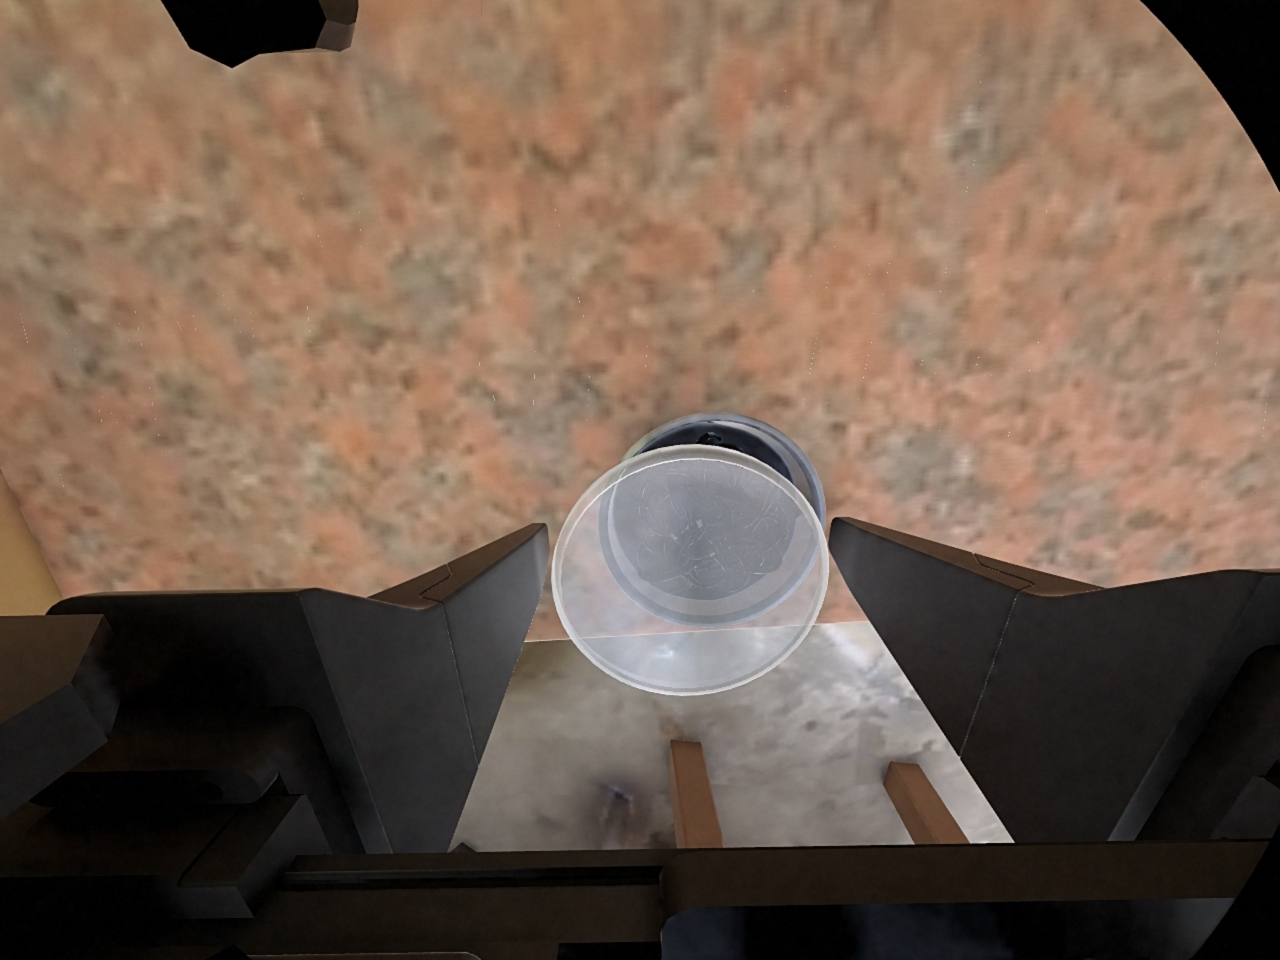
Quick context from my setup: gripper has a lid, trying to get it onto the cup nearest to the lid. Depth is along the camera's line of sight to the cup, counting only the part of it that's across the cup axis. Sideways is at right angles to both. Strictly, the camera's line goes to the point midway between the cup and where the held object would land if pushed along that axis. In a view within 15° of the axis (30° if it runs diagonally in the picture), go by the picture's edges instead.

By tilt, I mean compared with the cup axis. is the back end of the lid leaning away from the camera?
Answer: yes

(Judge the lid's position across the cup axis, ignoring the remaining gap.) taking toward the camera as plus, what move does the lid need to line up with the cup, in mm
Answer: +4.6 mm

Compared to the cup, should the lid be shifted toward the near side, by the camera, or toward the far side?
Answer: Toward the near side, 4.6 mm.

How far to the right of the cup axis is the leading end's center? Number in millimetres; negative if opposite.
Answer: -12.9
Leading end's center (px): (687, 574)
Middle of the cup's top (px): (712, 528)
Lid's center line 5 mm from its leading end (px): (690, 583)
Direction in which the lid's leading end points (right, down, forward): [-0.01, -0.29, 0.96]
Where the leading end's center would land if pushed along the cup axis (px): (682, 552)
